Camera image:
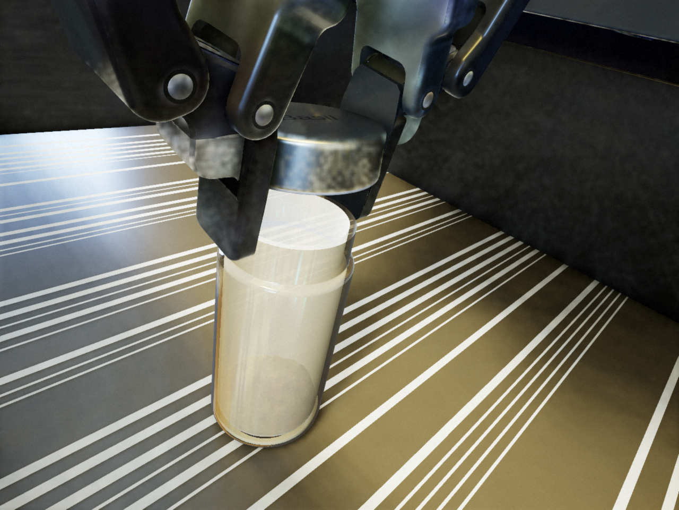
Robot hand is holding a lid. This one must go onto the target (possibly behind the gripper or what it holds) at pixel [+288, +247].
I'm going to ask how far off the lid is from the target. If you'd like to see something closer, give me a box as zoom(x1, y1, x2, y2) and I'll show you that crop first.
zoom(160, 90, 420, 350)
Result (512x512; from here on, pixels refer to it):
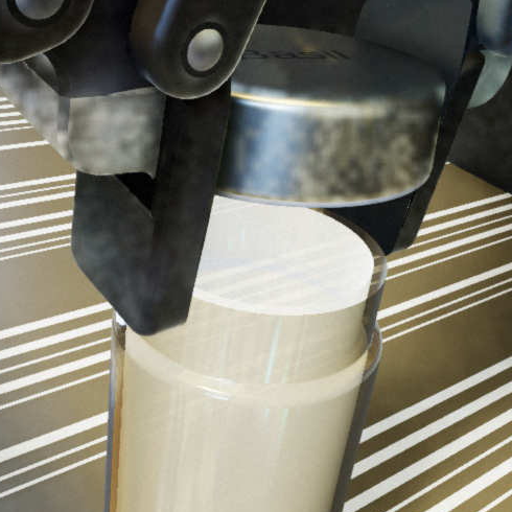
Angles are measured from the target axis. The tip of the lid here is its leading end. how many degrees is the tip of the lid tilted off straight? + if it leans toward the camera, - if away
+3°
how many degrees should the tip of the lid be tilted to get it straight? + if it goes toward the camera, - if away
-3°
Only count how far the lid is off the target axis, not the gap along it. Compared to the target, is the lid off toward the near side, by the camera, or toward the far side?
Toward the far side, 2 mm.
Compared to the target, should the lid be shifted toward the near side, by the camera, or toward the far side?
Toward the near side, 2 mm.
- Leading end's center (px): [283, 150]
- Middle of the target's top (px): [252, 310]
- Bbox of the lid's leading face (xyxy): [129, 106, 430, 208]
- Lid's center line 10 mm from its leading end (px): [288, 82]
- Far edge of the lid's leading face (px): [289, 109]
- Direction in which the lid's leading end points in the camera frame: [-0.12, 0.86, 0.49]
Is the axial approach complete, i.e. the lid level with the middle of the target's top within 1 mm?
No
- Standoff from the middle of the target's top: 27 mm
